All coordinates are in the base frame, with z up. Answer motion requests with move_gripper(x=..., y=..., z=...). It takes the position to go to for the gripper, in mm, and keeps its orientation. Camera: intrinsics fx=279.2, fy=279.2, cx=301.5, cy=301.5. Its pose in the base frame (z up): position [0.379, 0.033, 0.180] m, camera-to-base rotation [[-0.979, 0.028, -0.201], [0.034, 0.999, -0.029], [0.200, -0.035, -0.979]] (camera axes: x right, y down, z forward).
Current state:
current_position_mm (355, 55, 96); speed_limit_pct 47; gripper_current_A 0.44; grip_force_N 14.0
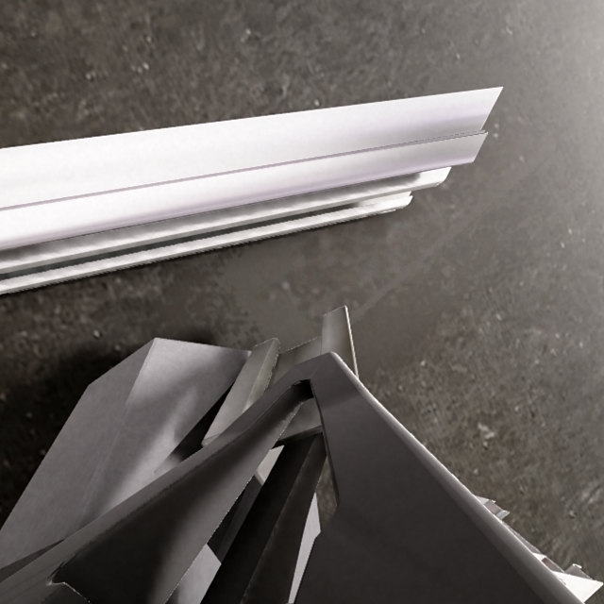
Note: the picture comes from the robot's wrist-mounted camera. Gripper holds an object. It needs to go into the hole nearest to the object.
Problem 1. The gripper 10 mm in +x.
move_gripper(x=365, y=55, z=96)
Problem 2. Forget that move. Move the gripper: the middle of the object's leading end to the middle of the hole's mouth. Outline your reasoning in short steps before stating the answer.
Now at (355, 55, 96)
Move by (8, 10, 3)
x: 355 + 8 = 363
y: 55 + 10 = 65
z: 96 + 3 = 99
=> move_gripper(x=363, y=65, z=99)
